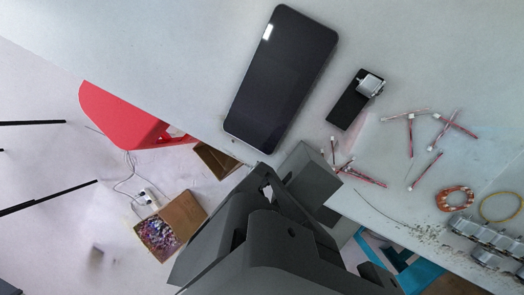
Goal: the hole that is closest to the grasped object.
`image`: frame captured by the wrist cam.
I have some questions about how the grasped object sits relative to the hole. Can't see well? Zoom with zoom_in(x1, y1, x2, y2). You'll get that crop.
zoom_in(230, 130, 330, 230)
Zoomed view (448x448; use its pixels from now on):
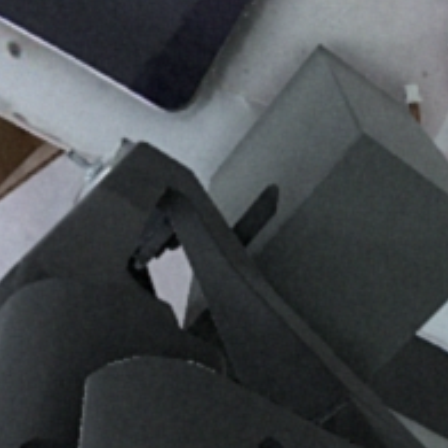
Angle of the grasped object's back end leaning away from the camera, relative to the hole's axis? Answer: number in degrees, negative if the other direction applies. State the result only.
-7
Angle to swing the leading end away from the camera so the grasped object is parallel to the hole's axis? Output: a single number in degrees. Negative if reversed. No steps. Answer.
-7
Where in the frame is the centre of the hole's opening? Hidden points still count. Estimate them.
(246, 227)
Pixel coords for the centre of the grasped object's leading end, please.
(182, 235)
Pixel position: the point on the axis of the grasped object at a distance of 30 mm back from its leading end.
(69, 153)
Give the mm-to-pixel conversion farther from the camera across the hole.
1.2
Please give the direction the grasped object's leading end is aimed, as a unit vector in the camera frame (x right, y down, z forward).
[0.79, 0.60, 0.12]
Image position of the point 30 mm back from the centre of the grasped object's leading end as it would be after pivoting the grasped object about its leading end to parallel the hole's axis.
(69, 151)
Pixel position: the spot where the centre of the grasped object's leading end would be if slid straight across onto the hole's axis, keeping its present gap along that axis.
(208, 199)
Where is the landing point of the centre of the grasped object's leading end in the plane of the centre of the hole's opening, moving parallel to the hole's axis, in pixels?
(221, 263)
